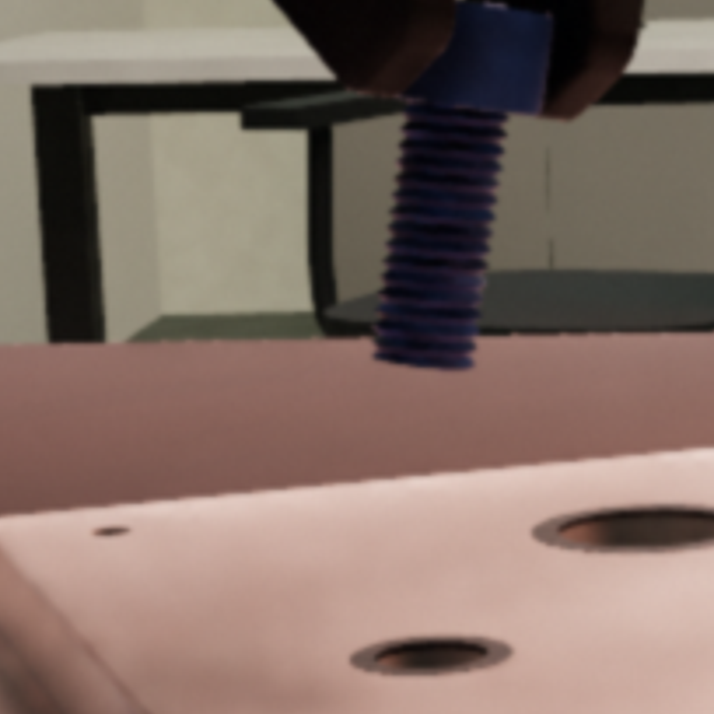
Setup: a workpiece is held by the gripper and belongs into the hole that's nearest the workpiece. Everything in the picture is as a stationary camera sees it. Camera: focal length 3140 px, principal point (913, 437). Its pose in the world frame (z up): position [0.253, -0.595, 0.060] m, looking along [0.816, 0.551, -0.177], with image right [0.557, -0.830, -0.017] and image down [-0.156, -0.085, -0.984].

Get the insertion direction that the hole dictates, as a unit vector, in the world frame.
[0.00, 0.00, -1.00]
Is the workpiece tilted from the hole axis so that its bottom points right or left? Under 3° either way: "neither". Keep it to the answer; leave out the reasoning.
left
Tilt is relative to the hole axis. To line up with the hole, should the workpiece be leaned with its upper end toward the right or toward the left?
Its upper end should be leaned toward the left.
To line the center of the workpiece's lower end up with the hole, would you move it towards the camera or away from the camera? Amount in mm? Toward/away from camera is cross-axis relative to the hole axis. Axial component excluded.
away, 0.3 mm
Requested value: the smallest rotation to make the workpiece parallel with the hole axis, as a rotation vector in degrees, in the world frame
[-5, -9, 0]
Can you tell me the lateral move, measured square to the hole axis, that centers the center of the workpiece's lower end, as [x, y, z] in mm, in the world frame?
[0.0, 0.4, 0.0]
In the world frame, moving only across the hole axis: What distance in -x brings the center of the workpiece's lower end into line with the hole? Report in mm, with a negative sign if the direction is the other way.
0.0
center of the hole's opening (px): (431, 654)
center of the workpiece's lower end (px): (421, 362)
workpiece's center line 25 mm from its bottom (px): (463, 38)
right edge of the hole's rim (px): (488, 651)
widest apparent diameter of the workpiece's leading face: 107 px
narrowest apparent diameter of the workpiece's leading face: 11 px
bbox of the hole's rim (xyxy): [375, 641, 488, 668]
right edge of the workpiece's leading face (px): (475, 369)
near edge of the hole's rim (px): (432, 668)
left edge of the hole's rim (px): (374, 657)
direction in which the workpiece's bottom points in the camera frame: [-0.14, 0.98, 0.10]
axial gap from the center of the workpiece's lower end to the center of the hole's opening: 23.2 mm
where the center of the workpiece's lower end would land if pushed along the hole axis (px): (434, 655)
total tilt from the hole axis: 10°
